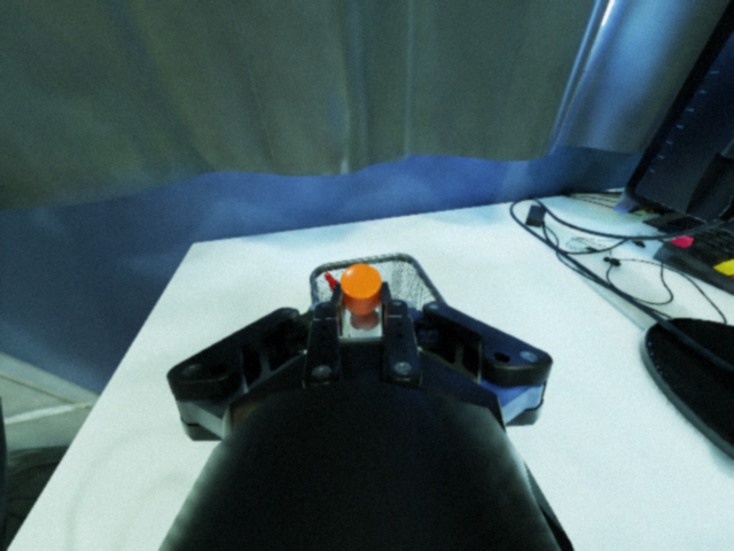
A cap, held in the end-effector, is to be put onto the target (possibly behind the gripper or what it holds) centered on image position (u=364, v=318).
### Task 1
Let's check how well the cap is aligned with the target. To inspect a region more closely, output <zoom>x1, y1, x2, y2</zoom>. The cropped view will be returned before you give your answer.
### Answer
<zoom>310, 260, 430, 380</zoom>
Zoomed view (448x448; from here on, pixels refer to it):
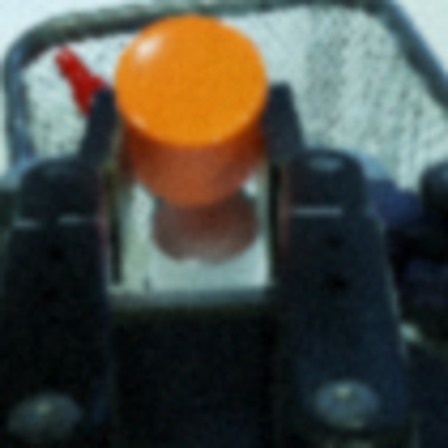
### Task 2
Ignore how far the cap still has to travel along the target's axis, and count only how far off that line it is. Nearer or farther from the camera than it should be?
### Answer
farther
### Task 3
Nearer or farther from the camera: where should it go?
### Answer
nearer
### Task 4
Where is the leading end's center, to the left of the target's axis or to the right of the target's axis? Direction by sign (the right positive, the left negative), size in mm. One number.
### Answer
-1.6
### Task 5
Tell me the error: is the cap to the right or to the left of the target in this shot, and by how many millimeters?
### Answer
To the left, 1.6 millimeters
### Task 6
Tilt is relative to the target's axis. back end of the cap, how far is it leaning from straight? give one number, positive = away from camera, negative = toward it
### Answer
-21°
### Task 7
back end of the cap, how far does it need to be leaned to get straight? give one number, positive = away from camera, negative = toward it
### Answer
+21°
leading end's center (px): [194, 141]
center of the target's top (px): [205, 219]
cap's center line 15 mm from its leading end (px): [192, 105]
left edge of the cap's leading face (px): [125, 144]
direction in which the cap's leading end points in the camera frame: [0.01, 0.52, 0.85]
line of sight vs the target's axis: 42 degrees
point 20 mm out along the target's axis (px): [202, 146]
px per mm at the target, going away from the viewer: 3.7
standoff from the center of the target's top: 14.5 mm
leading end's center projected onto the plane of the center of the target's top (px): [196, 193]
